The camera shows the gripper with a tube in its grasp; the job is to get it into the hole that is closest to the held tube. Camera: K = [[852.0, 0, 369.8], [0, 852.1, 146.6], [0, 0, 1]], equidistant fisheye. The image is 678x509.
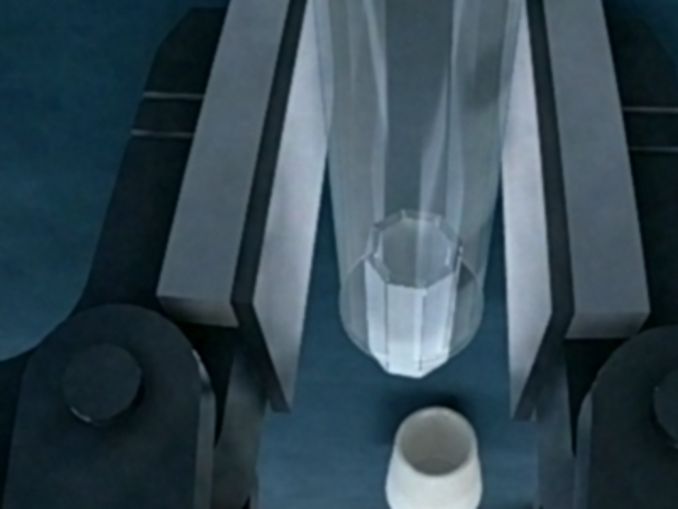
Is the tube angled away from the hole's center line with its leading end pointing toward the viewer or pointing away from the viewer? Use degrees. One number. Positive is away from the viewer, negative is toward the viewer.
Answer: 1
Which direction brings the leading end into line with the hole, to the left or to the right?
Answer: right
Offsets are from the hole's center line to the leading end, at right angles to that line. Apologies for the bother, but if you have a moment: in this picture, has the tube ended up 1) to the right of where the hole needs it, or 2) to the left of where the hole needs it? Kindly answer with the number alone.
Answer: 2
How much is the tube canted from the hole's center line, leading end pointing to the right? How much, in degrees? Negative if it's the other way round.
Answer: -1
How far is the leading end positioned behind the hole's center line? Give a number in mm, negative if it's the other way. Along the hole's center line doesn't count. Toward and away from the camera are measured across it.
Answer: 2.4
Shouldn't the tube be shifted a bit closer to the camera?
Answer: Yes
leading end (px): (410, 340)
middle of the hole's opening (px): (435, 442)
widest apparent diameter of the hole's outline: 71 px
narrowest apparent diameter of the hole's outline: 65 px
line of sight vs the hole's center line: 22°
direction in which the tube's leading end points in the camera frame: [0.03, 0.66, 0.75]
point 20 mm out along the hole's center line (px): (437, 396)
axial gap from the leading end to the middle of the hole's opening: 34.3 mm
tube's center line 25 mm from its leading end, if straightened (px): (408, 243)
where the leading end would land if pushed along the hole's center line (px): (412, 429)
